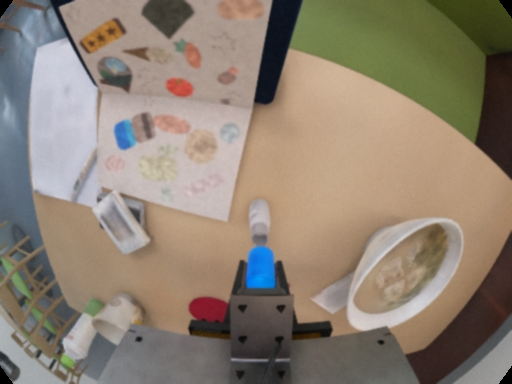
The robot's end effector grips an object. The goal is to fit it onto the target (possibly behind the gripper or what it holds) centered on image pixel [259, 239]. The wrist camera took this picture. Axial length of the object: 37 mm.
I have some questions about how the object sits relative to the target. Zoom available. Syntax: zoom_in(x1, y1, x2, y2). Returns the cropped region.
zoom_in(210, 220, 310, 320)
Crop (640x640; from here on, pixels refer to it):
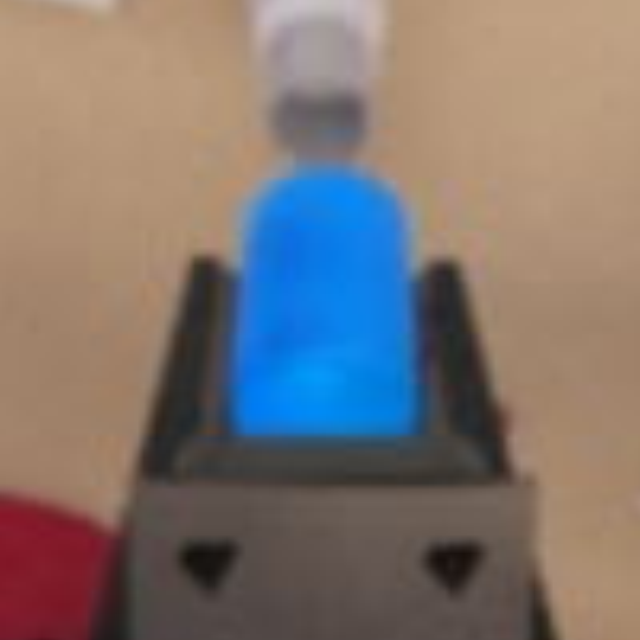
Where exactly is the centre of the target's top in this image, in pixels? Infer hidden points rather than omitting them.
(319, 123)
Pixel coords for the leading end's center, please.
(325, 231)
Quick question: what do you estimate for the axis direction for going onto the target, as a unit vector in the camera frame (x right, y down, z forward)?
[0.01, -0.35, 0.94]
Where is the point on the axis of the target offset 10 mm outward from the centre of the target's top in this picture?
(320, 157)
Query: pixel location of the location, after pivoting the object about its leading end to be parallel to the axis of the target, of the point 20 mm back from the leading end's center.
(327, 320)
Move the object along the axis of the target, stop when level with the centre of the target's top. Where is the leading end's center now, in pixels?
(323, 140)
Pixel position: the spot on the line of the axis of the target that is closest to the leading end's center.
(321, 213)
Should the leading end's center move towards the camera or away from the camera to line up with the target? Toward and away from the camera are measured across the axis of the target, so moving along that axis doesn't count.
Towards
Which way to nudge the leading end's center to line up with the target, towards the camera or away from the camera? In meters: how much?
0.0033 m towards
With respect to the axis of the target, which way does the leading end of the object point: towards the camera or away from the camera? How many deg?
3 degrees towards
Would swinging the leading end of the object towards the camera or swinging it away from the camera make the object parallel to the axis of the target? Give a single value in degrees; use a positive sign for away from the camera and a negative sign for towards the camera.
3
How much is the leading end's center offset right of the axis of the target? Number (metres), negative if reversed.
0.0006
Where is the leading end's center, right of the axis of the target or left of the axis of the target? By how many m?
0.0006 m right
